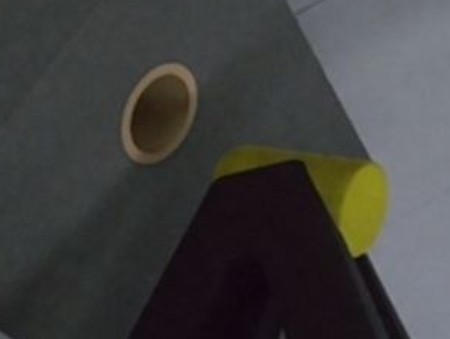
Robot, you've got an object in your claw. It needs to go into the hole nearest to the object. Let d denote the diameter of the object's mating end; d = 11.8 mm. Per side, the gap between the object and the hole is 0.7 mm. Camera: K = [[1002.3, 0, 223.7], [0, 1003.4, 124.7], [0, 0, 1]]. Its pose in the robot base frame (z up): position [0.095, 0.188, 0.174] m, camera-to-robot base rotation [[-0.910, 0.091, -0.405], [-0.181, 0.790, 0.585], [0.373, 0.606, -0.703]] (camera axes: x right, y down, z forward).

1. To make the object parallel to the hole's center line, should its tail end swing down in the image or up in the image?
down
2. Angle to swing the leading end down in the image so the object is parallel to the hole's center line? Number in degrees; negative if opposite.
-9.8
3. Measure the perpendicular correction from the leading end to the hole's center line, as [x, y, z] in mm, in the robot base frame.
[-1.9, -3.7, -1.8]
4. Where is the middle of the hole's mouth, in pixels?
[160, 114]
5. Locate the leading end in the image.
[220, 174]
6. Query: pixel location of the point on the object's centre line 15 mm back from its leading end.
[305, 195]
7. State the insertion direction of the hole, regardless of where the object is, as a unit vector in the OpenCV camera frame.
[-0.74, -0.33, 0.59]
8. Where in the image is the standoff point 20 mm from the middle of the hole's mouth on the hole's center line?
[257, 158]
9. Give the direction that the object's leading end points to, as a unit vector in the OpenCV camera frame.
[-0.79, -0.16, 0.58]
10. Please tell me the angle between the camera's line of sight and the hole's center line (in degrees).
50.4
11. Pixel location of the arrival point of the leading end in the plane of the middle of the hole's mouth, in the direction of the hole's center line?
[149, 140]
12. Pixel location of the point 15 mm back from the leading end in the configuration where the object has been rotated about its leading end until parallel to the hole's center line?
[300, 213]
